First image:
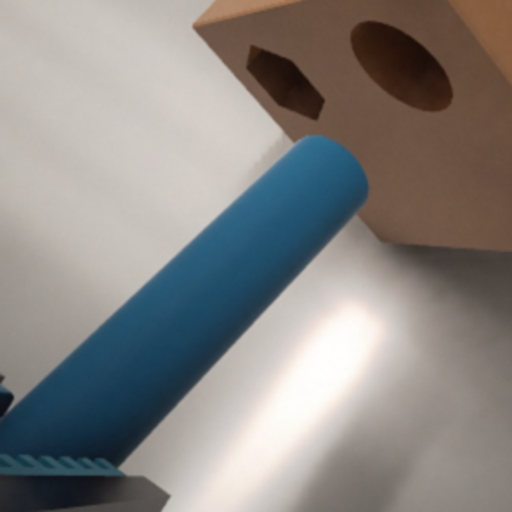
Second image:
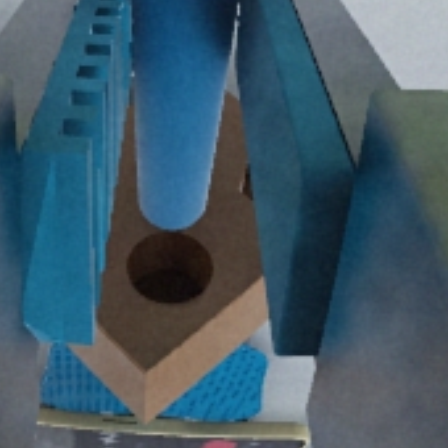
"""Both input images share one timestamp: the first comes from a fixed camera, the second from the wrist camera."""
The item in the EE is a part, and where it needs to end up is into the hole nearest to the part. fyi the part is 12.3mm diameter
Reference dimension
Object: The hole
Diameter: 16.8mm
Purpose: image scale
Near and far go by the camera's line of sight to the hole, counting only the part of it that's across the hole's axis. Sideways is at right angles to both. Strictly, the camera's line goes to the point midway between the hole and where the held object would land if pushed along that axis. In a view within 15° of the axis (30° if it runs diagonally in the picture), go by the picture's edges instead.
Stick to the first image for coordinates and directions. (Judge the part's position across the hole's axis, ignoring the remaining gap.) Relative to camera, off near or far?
Far
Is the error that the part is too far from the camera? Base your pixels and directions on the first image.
Yes
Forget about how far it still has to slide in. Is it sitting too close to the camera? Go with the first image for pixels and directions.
No
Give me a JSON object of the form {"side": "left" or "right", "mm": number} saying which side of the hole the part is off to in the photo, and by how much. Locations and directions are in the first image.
{"side": "right", "mm": 1.8}
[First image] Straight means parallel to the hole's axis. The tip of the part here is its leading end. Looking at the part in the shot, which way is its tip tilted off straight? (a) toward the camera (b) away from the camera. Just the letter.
b
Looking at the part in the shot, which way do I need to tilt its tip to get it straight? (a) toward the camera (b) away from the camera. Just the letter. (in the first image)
a
